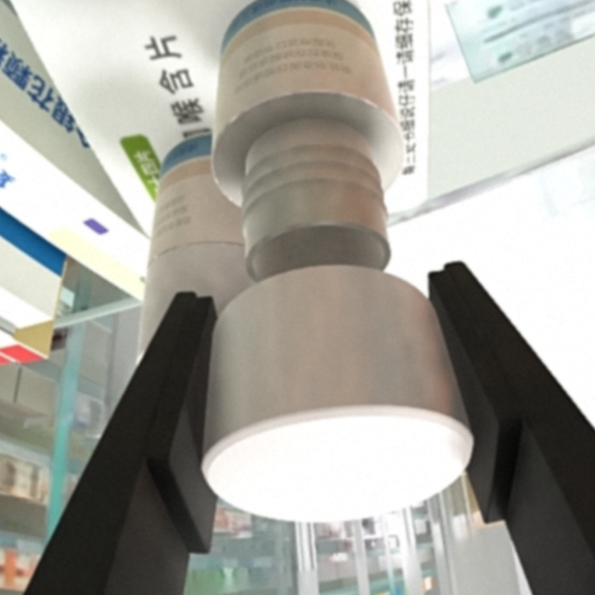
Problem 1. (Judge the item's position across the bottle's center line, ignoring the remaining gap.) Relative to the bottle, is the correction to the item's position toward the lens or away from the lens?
Toward the lens
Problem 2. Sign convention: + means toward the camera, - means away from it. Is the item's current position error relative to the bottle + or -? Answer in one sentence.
The error is -.
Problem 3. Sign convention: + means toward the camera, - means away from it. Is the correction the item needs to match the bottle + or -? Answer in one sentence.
The correction is +.
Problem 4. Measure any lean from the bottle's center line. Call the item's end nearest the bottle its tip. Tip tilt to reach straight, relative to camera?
16° toward the camera.
